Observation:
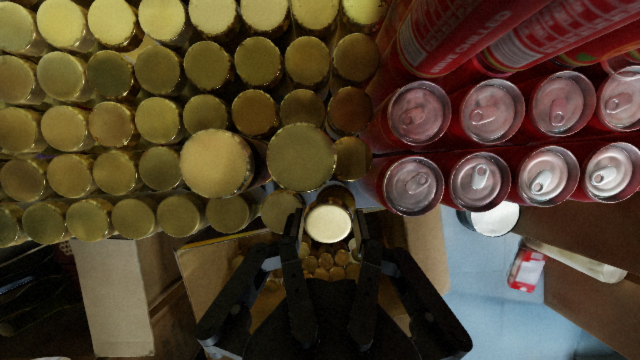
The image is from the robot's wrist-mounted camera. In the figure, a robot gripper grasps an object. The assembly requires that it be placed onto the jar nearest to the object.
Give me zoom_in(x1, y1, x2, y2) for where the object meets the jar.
zoom_in(280, 150, 390, 260)
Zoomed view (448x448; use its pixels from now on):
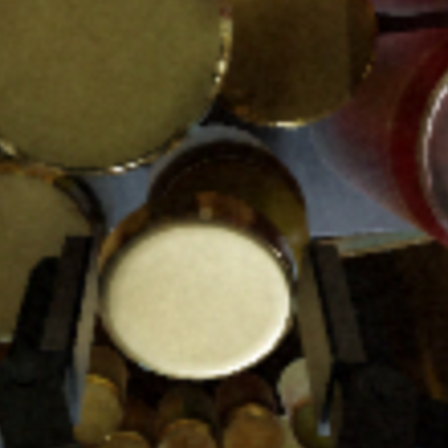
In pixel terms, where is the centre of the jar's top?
(232, 240)
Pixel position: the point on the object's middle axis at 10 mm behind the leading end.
(196, 301)
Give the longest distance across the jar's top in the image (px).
156 px
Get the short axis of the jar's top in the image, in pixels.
149 px
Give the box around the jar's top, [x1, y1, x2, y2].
[153, 163, 310, 316]
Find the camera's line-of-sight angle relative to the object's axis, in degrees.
35°
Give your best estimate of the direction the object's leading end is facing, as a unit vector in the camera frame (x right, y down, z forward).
[0.03, -0.39, 0.92]
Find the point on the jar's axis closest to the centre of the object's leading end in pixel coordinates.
(237, 256)
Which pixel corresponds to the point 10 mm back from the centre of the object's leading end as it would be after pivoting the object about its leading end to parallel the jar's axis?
(197, 290)
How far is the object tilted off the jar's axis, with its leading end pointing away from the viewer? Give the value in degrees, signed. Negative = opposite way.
-17
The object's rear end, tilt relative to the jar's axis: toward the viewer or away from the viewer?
Away
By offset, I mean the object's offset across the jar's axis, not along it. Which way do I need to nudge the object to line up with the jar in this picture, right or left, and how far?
Right, 12 mm
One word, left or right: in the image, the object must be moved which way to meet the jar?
right
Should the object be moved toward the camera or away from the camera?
toward the camera
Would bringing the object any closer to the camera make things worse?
No
